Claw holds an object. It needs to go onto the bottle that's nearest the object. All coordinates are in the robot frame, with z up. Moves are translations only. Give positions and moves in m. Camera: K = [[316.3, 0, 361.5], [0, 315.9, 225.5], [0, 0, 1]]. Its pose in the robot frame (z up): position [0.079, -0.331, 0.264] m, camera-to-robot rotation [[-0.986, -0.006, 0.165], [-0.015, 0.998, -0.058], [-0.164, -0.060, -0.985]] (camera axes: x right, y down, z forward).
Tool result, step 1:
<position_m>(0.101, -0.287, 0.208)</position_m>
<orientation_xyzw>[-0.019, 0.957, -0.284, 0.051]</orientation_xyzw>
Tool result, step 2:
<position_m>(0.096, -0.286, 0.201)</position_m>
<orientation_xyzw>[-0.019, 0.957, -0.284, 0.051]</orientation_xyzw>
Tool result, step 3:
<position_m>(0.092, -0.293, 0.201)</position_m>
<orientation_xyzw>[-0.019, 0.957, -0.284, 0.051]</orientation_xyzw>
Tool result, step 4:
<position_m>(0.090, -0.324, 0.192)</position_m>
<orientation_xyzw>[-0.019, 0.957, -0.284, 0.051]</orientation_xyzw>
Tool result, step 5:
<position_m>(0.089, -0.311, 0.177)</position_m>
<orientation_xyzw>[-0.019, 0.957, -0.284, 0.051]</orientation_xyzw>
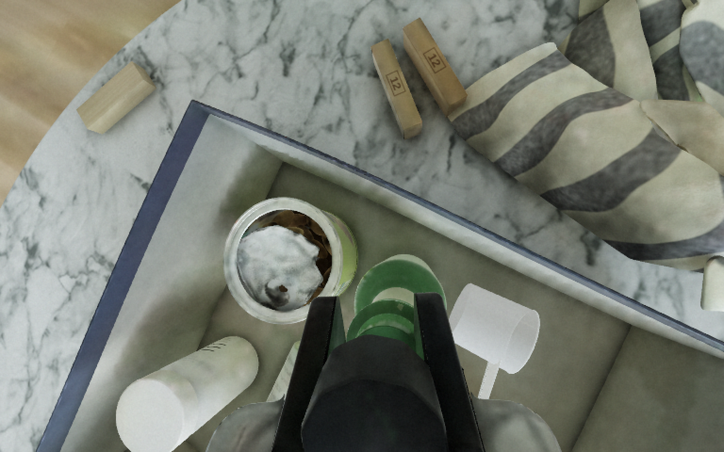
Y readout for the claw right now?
-0.311
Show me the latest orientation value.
[-0.019, 0.957, -0.284, 0.051]
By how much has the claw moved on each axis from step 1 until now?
(-0.012, -0.024, -0.031)
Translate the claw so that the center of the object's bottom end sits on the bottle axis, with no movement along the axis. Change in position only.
(0.000, 0.003, 0.000)
